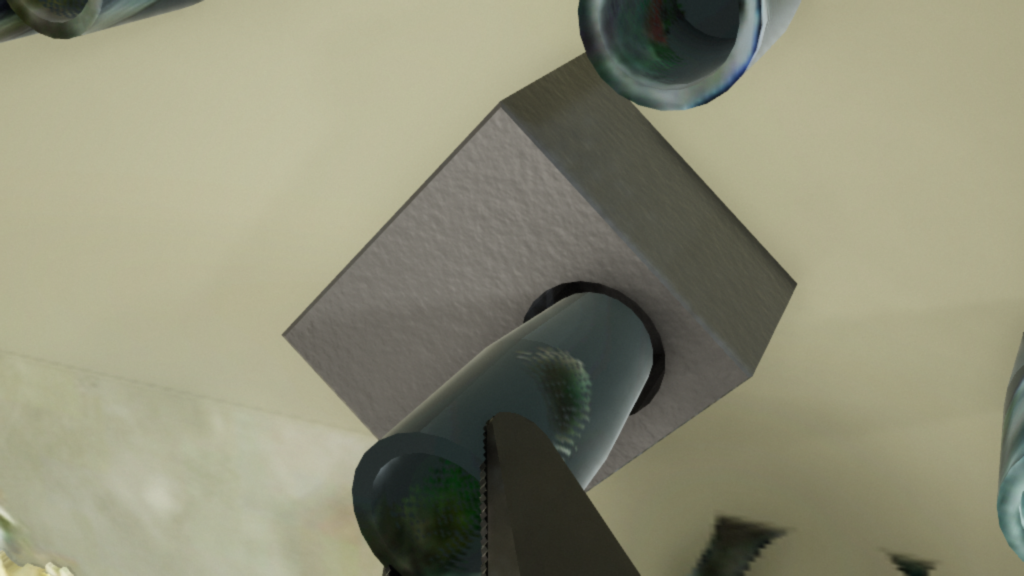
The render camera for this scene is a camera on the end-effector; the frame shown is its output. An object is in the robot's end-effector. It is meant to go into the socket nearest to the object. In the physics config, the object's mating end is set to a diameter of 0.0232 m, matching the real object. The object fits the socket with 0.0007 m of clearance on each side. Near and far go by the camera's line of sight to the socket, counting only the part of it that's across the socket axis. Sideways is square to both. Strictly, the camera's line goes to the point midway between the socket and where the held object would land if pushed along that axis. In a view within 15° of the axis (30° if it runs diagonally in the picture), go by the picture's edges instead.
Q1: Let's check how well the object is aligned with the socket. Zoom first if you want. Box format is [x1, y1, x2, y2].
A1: [290, 86, 780, 576]
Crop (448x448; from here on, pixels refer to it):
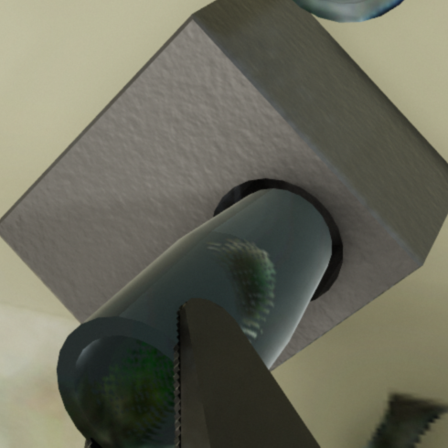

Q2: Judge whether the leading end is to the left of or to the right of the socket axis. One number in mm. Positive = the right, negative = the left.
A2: 0.2

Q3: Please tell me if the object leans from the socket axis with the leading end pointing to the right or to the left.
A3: right

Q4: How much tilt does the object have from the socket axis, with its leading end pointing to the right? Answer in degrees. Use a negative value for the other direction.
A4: 2.2

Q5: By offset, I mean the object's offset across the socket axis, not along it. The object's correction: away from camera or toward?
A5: Away from the camera.

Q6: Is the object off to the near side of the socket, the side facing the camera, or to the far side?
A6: near

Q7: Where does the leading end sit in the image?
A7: [280, 239]

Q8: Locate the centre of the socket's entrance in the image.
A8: [275, 243]

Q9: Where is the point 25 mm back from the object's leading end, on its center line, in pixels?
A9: [220, 304]

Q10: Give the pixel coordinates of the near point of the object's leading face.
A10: [310, 201]

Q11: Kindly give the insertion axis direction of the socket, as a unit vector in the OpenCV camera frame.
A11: [0.40, -0.38, 0.84]

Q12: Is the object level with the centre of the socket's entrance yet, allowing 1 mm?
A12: no

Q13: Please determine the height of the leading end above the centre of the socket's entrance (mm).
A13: 3.2

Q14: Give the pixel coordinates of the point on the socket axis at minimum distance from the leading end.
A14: [269, 251]

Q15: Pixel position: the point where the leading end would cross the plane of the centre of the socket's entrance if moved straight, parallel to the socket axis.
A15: [286, 231]

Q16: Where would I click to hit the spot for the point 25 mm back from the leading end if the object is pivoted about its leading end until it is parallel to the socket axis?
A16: [224, 308]
